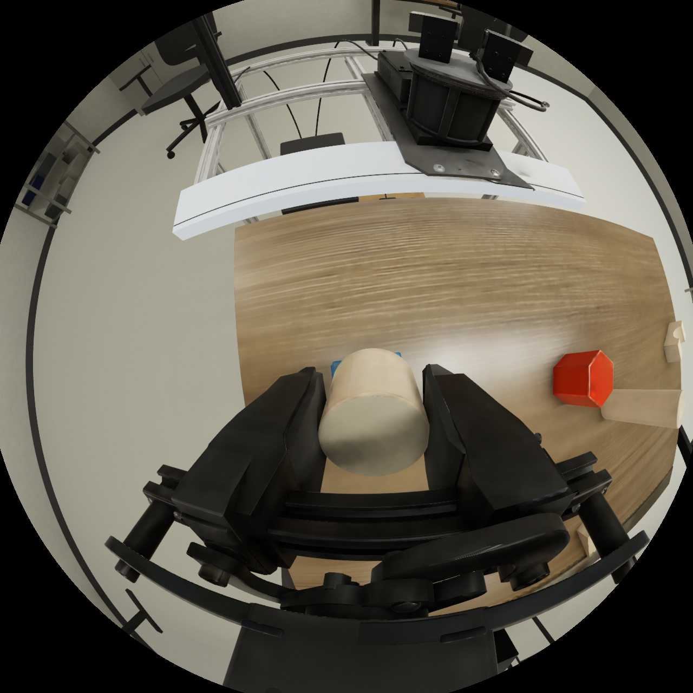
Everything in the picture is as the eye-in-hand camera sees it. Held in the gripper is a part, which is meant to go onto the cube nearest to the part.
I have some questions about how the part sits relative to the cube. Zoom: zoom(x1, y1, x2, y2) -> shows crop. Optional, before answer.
zoom(280, 330, 430, 480)
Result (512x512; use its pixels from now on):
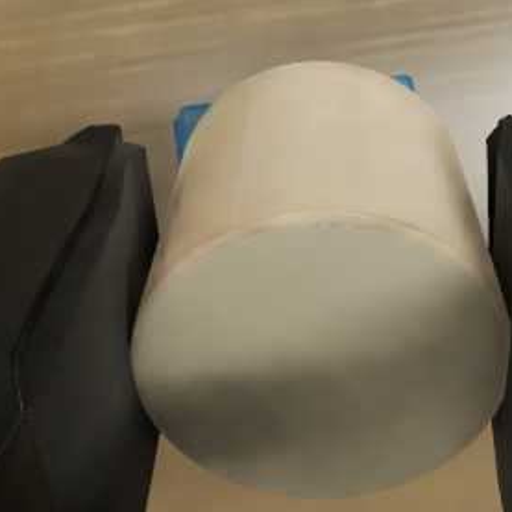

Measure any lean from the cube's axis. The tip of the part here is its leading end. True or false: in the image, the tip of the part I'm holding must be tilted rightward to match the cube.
False

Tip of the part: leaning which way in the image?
Right

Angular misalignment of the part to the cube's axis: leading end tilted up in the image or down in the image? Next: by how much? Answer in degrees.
26 degrees up

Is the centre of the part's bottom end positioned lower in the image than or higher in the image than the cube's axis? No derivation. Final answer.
higher
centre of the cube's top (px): (310, 206)
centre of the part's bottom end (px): (320, 190)
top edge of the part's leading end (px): (320, 58)
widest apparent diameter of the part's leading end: 280 px
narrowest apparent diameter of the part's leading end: 242 px
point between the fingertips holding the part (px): (320, 237)
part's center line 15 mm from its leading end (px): (320, 274)
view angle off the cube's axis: 6 degrees
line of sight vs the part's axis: 30 degrees

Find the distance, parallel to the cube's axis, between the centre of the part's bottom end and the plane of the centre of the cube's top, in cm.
Can't tell exactly when looking along the axis: about 0.90 to 2.00 cm. A side view would help.
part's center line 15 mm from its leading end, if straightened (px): (332, 201)
